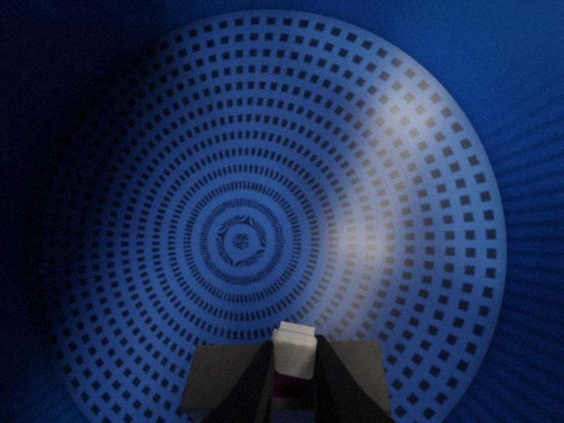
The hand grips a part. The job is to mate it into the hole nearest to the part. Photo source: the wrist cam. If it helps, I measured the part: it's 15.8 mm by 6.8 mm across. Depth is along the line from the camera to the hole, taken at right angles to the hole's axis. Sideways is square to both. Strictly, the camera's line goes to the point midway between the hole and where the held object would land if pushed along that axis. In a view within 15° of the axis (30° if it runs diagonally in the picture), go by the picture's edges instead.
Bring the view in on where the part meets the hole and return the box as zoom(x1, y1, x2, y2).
zoom(230, 300, 350, 420)
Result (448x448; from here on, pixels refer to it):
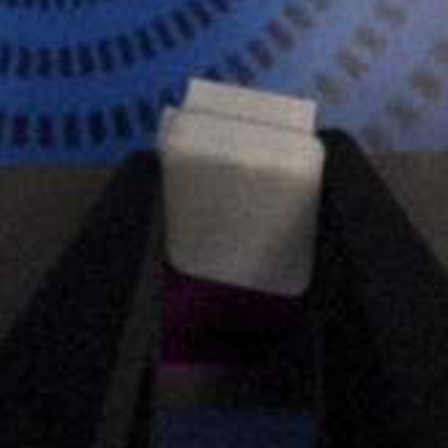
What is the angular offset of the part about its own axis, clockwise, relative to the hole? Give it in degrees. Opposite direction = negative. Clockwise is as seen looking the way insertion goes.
8
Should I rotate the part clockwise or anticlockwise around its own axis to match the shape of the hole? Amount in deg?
anticlockwise, 8°
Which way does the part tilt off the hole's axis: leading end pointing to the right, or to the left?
left
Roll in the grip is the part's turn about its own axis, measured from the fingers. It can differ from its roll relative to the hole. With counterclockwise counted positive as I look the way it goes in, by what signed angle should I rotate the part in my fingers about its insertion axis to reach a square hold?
10°
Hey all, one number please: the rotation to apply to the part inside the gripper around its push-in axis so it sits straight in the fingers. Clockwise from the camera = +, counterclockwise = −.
-10°
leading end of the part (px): [241, 253]
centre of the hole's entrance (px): [201, 318]
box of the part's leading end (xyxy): [170, 209, 308, 301]
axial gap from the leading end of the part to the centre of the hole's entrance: 9 mm
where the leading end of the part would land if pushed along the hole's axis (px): [256, 289]
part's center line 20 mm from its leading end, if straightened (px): [200, 153]
